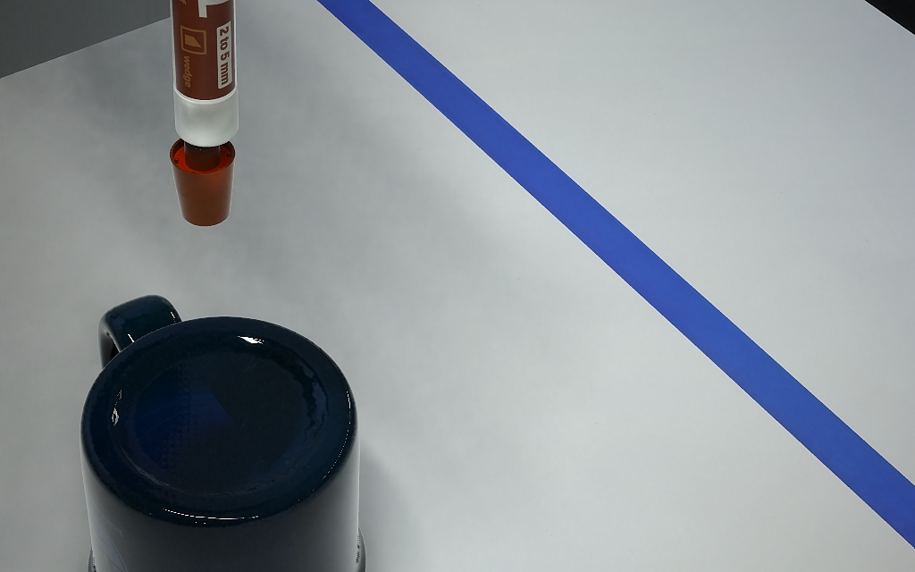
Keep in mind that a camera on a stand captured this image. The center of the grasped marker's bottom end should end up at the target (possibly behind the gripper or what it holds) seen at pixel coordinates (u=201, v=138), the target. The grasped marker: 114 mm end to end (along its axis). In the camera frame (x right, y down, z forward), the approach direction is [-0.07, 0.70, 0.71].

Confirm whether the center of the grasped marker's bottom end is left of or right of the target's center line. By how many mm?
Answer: right, 1.7 mm

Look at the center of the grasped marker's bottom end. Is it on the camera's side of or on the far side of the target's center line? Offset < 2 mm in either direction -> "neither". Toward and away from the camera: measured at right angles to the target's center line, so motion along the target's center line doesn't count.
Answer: camera's side

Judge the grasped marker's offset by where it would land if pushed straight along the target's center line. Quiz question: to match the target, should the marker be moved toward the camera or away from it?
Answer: Away from it

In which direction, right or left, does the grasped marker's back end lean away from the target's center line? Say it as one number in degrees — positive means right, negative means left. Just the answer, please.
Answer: 1

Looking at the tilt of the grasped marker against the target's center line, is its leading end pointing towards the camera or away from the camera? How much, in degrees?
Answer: away, 1 deg
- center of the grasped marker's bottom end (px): (207, 127)
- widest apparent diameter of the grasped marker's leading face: 63 px
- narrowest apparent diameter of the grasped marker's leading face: 40 px
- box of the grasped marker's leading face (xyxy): [175, 107, 238, 147]
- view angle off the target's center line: 50 deg
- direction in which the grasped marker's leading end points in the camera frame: [-0.08, 0.70, 0.71]
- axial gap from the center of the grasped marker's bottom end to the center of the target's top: 6.8 mm
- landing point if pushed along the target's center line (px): (208, 145)
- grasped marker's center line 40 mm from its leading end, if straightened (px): (200, 11)
